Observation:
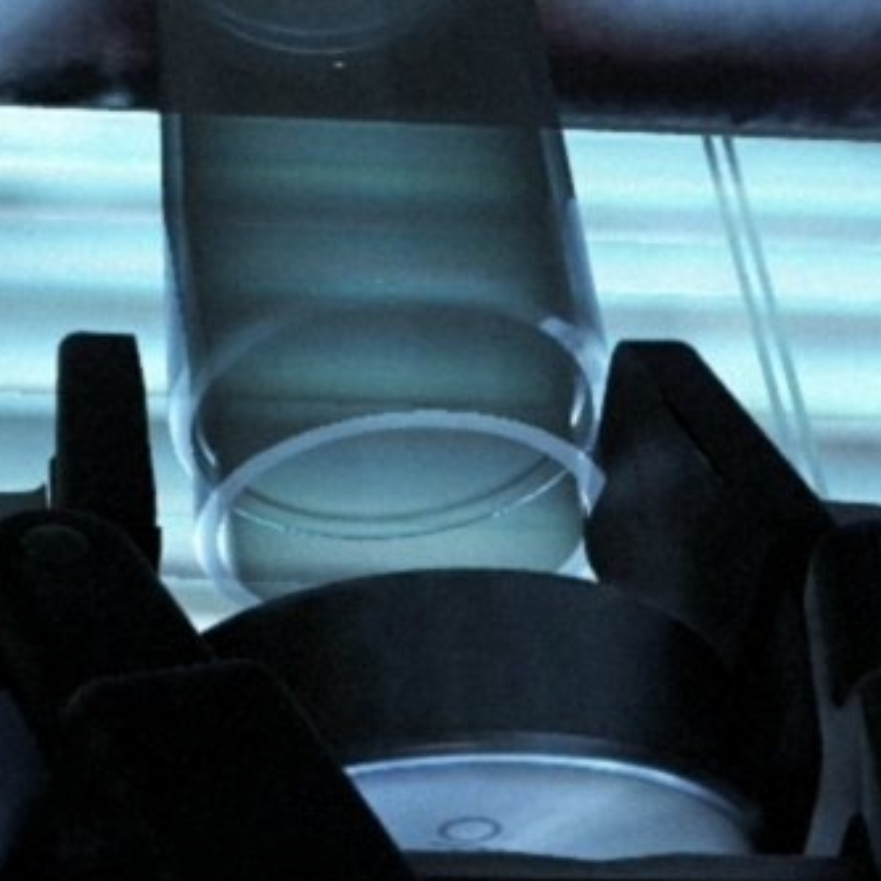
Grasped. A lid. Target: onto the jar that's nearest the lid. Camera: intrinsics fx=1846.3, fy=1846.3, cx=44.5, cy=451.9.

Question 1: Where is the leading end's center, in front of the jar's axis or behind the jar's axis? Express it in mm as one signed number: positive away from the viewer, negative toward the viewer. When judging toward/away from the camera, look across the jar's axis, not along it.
-19.1

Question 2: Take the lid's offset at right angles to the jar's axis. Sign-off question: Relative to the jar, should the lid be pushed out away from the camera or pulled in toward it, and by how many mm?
Out away from the camera, 19.1 mm
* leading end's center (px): (423, 718)
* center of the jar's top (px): (401, 535)
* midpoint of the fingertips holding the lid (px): (359, 441)
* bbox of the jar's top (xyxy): [192, 409, 612, 639]
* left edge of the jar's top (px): (195, 556)
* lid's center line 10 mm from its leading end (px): (437, 842)
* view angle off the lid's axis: 63°
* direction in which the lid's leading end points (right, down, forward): [0.01, -0.82, 0.58]
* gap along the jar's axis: 29.0 mm
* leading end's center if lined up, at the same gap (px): (433, 823)
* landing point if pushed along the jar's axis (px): (388, 413)
